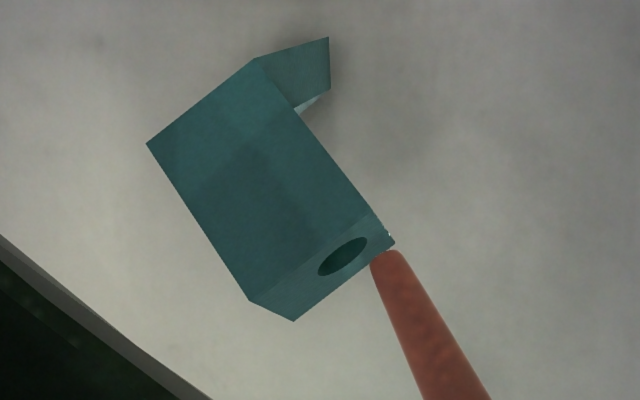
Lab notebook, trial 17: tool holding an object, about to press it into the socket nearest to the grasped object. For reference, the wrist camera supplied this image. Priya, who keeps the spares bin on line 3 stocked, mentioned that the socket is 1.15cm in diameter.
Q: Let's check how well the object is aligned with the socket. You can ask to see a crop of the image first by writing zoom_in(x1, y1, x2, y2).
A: zoom_in(230, 100, 530, 400)
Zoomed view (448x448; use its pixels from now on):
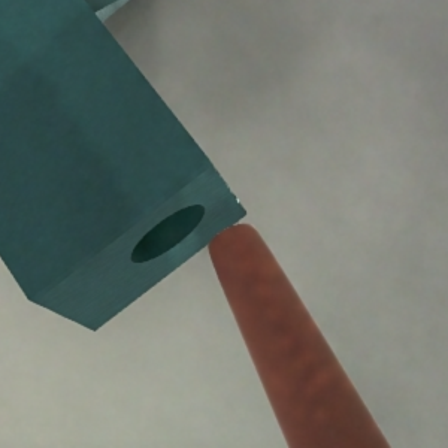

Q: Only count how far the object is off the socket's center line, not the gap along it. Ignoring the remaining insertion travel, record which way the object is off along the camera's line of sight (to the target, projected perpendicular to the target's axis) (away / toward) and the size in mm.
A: Toward, 8 mm

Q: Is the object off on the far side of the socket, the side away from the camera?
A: No

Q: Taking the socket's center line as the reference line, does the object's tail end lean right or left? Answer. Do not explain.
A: Left

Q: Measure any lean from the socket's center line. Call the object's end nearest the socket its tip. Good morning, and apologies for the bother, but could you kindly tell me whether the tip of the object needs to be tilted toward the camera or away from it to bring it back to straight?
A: Toward

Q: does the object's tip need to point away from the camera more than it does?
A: no

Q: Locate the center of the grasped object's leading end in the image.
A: (228, 231)

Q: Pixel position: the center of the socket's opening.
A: (168, 234)

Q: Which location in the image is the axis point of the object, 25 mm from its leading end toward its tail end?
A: (323, 421)

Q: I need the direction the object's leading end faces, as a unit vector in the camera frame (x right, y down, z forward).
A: [-0.37, -0.78, 0.51]

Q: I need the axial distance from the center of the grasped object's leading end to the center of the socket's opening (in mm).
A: 7 mm

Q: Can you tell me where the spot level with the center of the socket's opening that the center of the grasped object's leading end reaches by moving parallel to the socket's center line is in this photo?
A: (194, 188)
